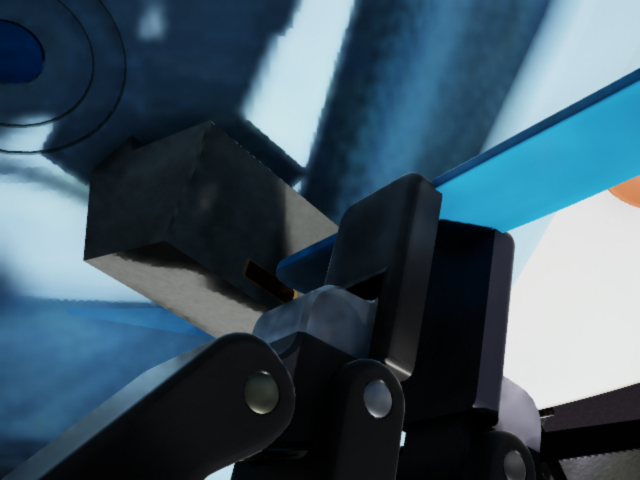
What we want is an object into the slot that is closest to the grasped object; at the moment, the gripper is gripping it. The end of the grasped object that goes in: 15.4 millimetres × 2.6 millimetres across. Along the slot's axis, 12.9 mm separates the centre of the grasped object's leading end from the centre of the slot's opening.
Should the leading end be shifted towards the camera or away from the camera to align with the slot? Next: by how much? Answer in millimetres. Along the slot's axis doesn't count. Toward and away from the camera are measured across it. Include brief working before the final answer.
Leading end at (293, 284), slot at (270, 283)
Gap along the axis ≈ 12.9 mm
Pushed straight in, it lands at (256, 290)
Its miss has a component of 15.4 px towards the camera
Scale that way ≈ 2.88 px/mm
Offset = 15.4 / 2.88 = 5.3 mm
Final answer: away, 5.3 mm
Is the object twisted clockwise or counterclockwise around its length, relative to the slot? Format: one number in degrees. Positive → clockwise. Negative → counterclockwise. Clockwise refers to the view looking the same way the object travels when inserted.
1
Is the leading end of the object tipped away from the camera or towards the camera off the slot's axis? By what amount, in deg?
away, 11 degrees
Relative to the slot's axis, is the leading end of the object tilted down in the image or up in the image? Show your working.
Leading end at (293, 284)
50 mm back along its center line: (441, 213)
If it were straight, that would be at (481, 255)
The difference has a component of 46.9 px up in the image
At about 5.32 px/mm, that's 46.9 / 5.32 = 8.8 mm
Its tail end leans asin(8.8 / 50) = 10° that way, so its leading end points down in the image
Final answer: down
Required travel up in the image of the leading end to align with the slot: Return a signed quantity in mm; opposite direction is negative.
1.1
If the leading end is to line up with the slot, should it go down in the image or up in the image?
up
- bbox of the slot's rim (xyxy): [244, 259, 295, 306]
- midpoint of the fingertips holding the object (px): (428, 221)
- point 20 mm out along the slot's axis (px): (330, 274)
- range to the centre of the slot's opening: 18.8 cm
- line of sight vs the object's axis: 37 degrees
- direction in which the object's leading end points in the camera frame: [-0.57, 0.31, 0.76]
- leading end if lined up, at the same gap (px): (307, 277)
